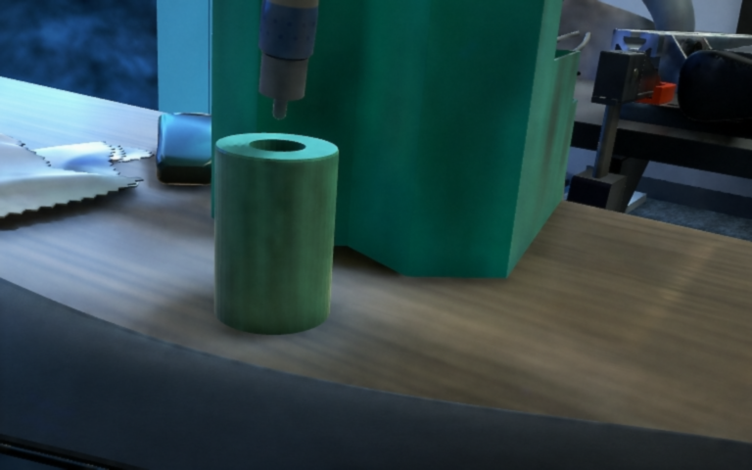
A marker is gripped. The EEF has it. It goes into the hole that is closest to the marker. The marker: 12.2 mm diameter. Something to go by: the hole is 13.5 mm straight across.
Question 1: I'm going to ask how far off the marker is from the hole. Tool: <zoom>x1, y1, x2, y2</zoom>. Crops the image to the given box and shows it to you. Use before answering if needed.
<zoom>130, 0, 400, 270</zoom>
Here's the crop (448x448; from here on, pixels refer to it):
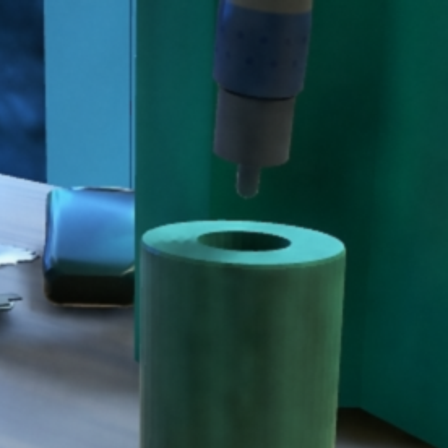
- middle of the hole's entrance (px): [244, 240]
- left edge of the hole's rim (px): [196, 238]
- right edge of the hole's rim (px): [291, 243]
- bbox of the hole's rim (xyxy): [197, 230, 291, 251]
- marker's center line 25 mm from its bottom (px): [264, 17]
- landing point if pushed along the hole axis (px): [245, 243]
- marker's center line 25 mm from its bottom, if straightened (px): [252, 11]
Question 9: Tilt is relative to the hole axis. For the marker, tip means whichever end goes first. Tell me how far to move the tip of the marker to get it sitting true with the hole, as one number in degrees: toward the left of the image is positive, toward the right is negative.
-4°
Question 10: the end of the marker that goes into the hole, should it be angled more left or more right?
right
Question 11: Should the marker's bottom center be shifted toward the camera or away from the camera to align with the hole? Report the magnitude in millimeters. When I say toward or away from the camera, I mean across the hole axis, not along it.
away, 1.6 mm
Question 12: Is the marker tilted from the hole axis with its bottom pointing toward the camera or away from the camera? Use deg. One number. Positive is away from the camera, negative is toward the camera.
10
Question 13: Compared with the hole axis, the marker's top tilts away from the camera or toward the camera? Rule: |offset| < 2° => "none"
toward
